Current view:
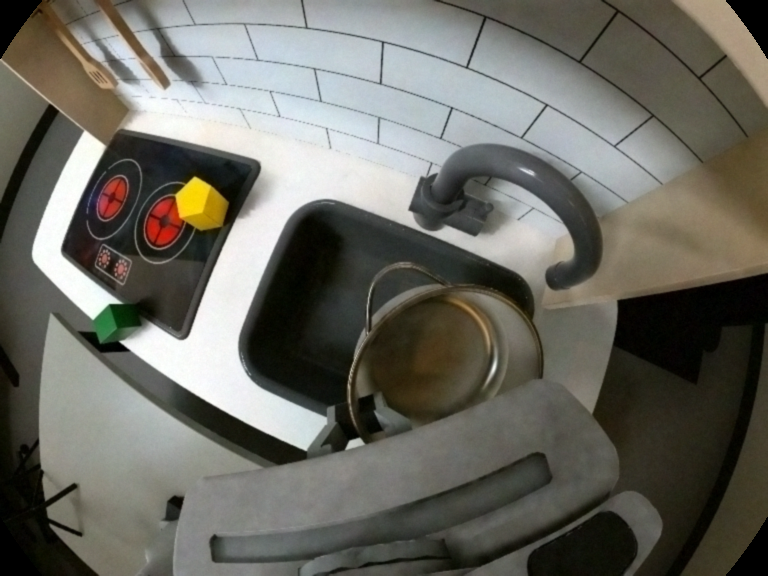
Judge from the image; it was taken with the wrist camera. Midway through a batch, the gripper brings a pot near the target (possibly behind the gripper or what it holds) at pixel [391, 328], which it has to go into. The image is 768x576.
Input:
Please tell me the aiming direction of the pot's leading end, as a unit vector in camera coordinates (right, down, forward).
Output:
[-0.13, -0.12, 0.98]
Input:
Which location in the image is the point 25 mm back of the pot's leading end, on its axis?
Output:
(441, 372)
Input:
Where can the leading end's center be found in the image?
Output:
(431, 359)
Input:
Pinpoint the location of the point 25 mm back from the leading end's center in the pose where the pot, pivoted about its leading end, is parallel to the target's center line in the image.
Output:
(438, 363)
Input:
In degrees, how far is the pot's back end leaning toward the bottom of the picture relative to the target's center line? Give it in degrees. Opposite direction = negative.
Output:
14
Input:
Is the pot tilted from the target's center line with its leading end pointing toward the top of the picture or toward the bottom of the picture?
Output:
Up
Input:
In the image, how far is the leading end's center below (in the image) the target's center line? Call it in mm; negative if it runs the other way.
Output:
22.7
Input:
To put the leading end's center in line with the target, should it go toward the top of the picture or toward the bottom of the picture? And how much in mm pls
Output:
22.7 mm up
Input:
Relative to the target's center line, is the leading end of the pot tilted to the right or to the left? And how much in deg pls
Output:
5 degrees left
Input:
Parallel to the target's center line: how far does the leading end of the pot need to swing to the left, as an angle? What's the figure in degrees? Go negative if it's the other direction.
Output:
-5
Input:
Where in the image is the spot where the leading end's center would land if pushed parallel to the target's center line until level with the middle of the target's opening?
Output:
(422, 355)
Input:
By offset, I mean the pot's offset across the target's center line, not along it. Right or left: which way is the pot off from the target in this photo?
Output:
It's off to the right.
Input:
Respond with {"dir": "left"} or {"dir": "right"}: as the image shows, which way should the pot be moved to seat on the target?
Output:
{"dir": "left"}
